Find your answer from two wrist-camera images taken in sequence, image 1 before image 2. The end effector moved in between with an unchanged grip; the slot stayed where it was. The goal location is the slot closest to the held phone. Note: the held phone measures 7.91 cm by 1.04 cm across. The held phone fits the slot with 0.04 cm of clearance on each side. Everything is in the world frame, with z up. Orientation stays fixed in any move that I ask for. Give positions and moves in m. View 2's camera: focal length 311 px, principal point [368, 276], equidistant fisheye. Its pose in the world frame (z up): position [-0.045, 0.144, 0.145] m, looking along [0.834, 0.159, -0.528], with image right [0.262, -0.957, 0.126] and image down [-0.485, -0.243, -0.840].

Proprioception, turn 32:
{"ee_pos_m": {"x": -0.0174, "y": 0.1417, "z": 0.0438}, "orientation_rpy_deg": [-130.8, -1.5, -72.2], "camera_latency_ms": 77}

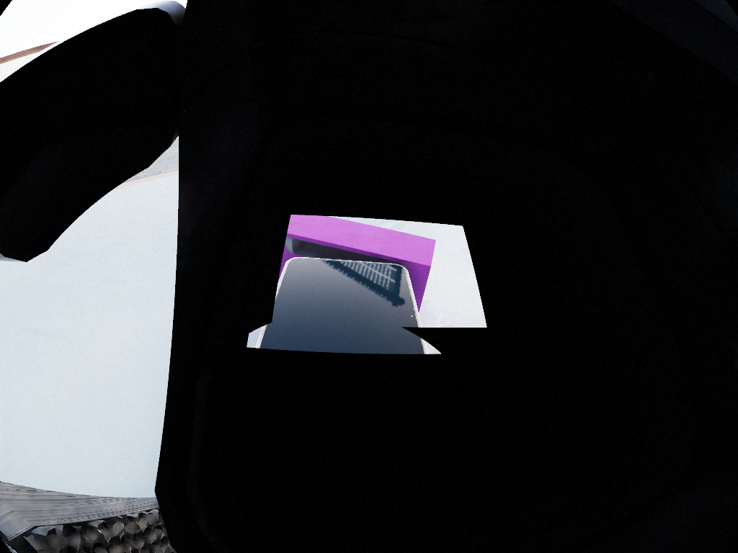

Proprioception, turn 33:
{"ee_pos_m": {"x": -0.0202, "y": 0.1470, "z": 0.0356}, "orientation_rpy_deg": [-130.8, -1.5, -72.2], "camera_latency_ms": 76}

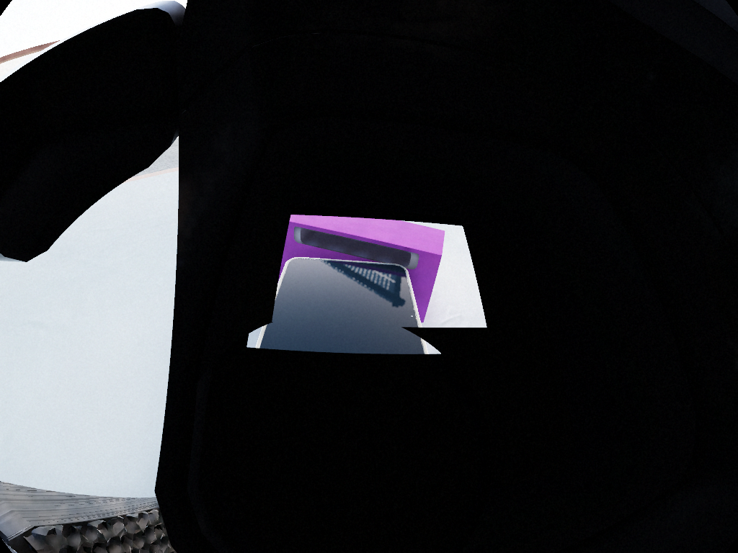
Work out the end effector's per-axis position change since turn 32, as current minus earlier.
{"x": -0.0028, "y": 0.0053, "z": -0.0082}
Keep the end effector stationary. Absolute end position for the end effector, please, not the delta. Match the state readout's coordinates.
{"x": -0.0202, "y": 0.1470, "z": 0.0356}
